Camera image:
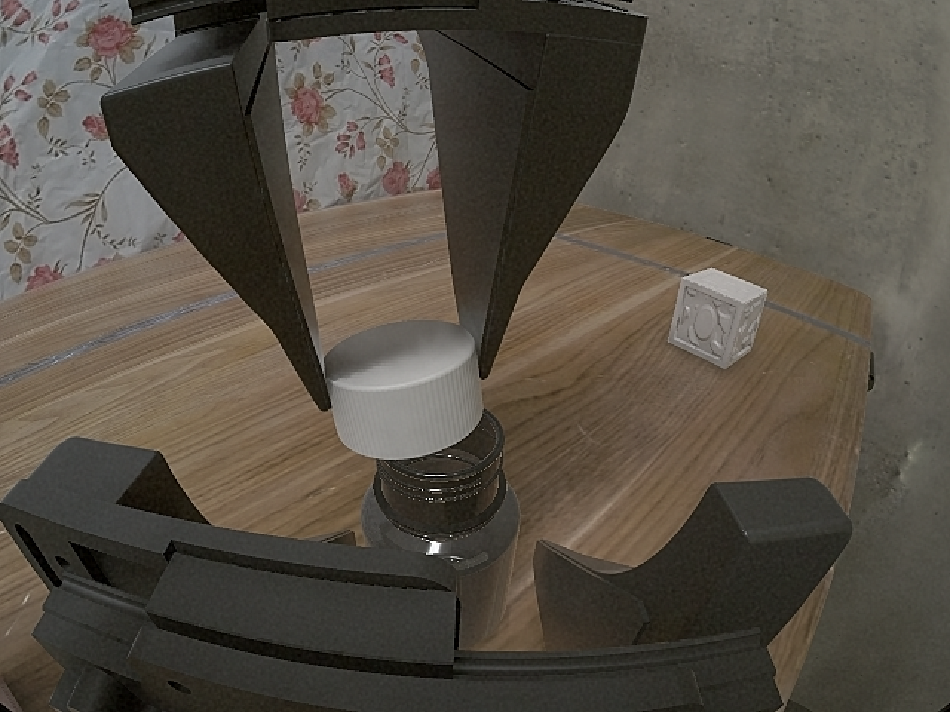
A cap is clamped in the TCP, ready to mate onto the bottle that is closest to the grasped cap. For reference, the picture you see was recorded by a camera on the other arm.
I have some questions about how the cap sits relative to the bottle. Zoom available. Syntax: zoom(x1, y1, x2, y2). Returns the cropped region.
zoom(260, 220, 620, 580)
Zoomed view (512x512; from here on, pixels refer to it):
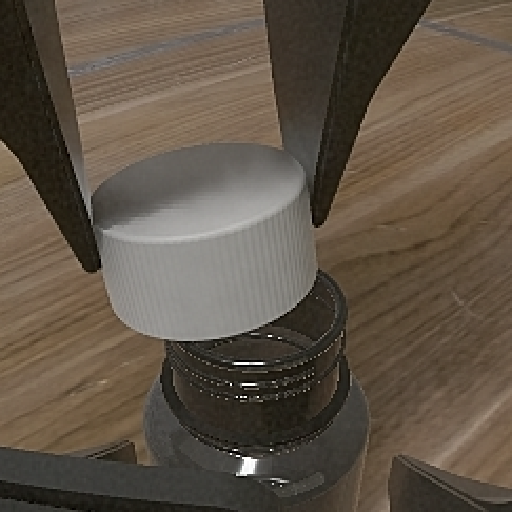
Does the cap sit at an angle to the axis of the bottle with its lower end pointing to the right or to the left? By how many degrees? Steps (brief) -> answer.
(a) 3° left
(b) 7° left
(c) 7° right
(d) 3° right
Lower end at (212, 277)
10 mm back along its center line: (203, 228)
If it were straight, that would be at (210, 229)
The difference has a component of 7.8 px to the left
At about 5.86 px/mm, that's 7.8 / 5.86 = 1.3 mm
Its top leans asin(1.3 / 10) = 7° that way, so its lower end points to the right
Final answer: c
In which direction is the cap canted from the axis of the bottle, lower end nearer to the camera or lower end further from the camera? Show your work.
Lower end at (212, 277)
10 mm back along its center line: (203, 228)
If it were straight, that would be at (210, 229)
The difference has a component of 2.4 px further from the camera
At about 3.14 px/mm, that's 2.4 / 3.14 = 0.8 mm
Its top leans asin(0.8 / 10) = 5° that way, so its lower end points nearer to the camera
Final answer: Nearer
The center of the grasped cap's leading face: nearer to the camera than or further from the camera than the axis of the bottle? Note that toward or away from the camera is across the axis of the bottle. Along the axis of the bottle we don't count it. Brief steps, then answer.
Lower end at (212, 277), bottle at (254, 301)
Gap along the axis ≈ 3.7 mm
Pushed straight on, it lands at (213, 293)
Its miss has a component of 8.6 px further from the camera
Scale that way ≈ 3.43 px/mm
Offset = 8.6 / 3.43 = 2.5 mm
Final answer: Further
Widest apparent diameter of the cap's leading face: 209 px
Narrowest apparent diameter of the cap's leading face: 110 px
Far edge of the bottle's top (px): (251, 249)
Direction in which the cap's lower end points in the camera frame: [0.10, 0.90, 0.43]
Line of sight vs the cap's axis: 59°
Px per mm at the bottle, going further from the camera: 3.5
